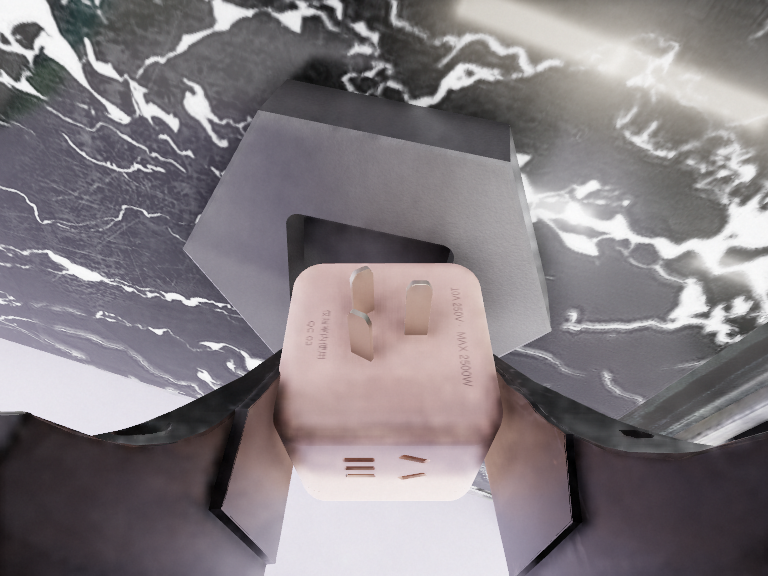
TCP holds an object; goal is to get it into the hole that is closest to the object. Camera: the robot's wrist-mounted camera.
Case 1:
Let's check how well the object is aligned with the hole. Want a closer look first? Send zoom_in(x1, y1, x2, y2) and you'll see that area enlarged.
zoom_in(150, 106, 620, 576)
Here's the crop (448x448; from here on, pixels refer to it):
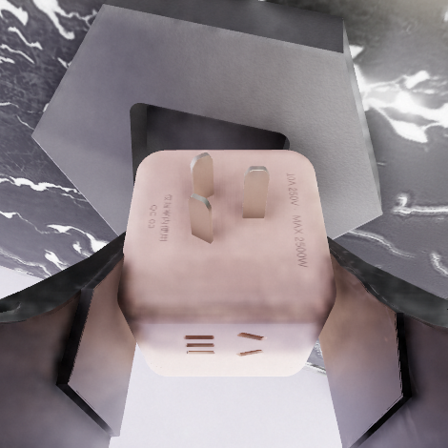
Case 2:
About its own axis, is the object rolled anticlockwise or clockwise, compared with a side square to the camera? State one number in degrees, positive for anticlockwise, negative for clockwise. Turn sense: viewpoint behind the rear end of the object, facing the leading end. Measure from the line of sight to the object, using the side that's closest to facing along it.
0
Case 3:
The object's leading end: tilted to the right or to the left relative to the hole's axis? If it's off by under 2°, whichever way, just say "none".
left
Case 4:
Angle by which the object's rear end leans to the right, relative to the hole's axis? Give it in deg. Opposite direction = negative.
11
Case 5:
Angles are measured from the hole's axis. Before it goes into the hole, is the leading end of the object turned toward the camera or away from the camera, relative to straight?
toward
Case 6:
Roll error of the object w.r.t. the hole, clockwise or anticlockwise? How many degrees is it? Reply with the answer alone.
anticlockwise, 7°
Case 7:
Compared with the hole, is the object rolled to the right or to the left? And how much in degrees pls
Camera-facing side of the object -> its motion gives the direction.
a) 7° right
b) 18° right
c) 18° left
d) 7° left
d
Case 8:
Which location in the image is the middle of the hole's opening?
(203, 175)
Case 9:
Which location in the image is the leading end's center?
(225, 196)
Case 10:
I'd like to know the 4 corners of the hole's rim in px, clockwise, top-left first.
(129, 100), (293, 135), (261, 235), (134, 206)
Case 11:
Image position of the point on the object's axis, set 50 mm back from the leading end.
(226, 327)
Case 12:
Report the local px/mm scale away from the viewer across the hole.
1.7
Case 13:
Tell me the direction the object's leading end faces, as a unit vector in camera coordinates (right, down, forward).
[0.00, -0.76, 0.64]
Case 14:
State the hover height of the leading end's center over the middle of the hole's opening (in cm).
0.9 cm
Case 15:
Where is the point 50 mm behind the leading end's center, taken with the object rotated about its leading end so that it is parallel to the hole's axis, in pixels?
(194, 319)
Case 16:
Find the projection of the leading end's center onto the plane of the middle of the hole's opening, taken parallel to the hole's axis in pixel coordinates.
(229, 180)
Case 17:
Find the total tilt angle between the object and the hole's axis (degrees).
12°
